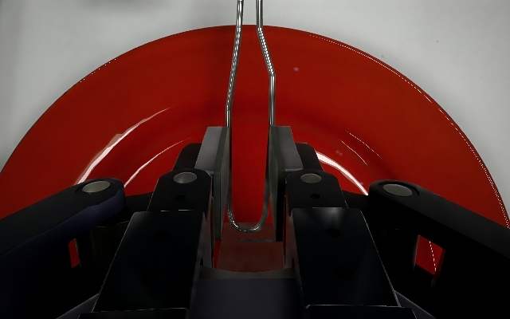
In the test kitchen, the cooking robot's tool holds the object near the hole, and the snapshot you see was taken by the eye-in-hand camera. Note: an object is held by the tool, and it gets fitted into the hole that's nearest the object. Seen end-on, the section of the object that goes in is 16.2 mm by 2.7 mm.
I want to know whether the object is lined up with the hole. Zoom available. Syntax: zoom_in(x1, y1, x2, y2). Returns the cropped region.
zoom_in(120, 60, 370, 310)
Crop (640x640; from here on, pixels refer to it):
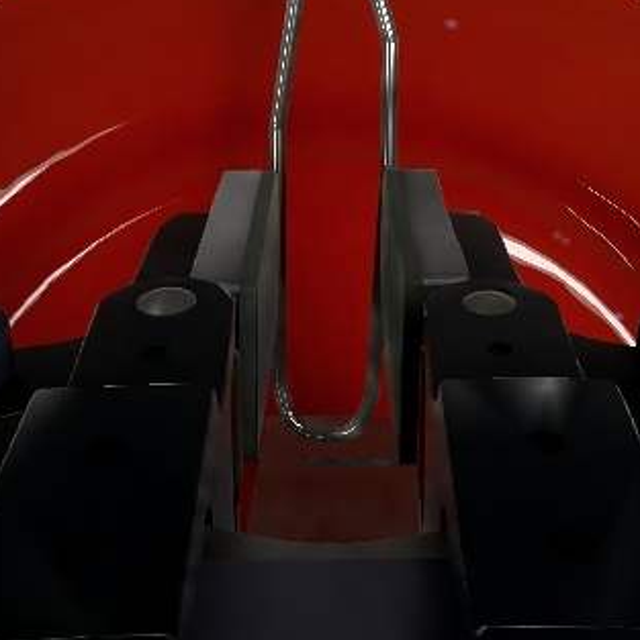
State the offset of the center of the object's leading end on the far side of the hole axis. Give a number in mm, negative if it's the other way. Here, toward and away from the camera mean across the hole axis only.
-7.8
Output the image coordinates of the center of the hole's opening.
(360, 461)
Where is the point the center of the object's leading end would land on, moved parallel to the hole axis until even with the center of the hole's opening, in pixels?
(321, 476)
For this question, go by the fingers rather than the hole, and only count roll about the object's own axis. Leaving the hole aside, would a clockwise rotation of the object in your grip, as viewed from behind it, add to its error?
Yes
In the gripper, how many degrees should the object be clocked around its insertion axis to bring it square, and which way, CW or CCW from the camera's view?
15° CCW
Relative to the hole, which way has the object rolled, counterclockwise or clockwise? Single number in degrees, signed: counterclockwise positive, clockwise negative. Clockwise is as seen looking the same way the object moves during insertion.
-16
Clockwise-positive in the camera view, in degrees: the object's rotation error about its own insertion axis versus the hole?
16°
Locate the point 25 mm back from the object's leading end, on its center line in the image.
(327, 272)
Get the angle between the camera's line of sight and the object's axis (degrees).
64
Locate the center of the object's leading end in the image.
(322, 441)
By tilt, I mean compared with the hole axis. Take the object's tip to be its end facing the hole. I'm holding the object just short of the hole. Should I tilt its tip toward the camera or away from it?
Toward the camera.
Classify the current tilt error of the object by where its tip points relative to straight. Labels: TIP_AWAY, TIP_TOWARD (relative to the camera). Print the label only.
TIP_AWAY
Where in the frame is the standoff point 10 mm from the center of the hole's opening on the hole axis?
(362, 396)
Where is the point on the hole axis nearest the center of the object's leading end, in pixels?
(361, 427)
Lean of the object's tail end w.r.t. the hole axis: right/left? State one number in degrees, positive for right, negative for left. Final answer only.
0
